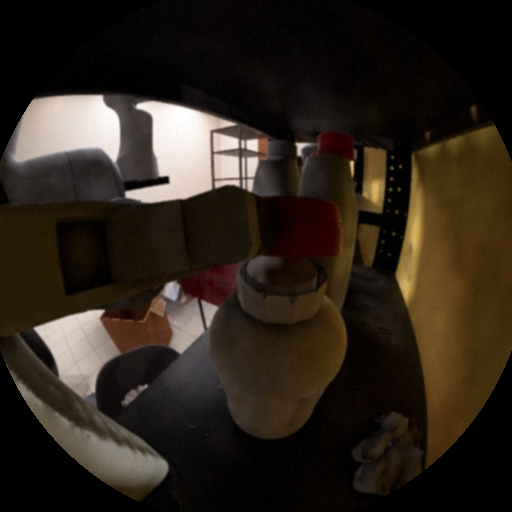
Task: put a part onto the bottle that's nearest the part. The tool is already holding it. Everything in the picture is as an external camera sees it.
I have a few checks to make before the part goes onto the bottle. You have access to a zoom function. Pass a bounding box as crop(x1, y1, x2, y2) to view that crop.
crop(170, 180, 360, 370)
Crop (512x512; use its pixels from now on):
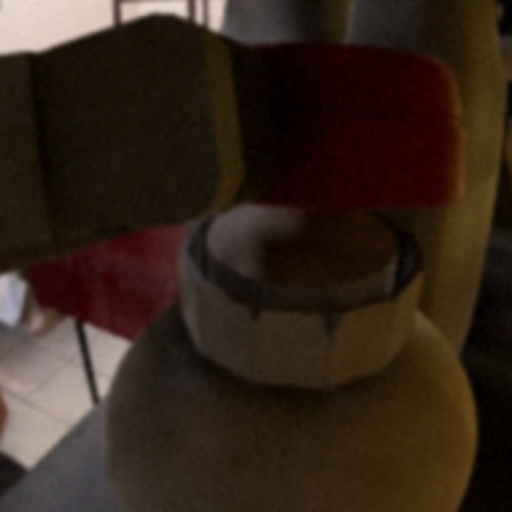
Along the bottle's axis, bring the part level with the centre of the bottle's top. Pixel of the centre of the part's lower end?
[309, 241]
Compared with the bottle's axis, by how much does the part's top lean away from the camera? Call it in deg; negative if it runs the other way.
15
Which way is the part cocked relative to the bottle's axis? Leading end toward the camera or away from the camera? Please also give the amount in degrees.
toward, 15°
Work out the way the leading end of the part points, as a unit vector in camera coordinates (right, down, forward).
[-0.02, 0.99, 0.15]
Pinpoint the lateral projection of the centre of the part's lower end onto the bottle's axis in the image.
[304, 181]
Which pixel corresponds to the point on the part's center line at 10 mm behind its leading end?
[314, 120]
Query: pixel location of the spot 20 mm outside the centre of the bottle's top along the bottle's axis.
[307, 113]
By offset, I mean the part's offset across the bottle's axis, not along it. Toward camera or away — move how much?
2.1 mm away from the camera.
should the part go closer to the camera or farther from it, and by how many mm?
farther from the camera, 2.1 mm
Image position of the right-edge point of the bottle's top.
[397, 239]
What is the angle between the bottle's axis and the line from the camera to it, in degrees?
63°
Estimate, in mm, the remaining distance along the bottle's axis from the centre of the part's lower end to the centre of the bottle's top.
9.2 mm
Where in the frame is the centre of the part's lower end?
[312, 186]
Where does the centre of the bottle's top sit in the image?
[302, 234]
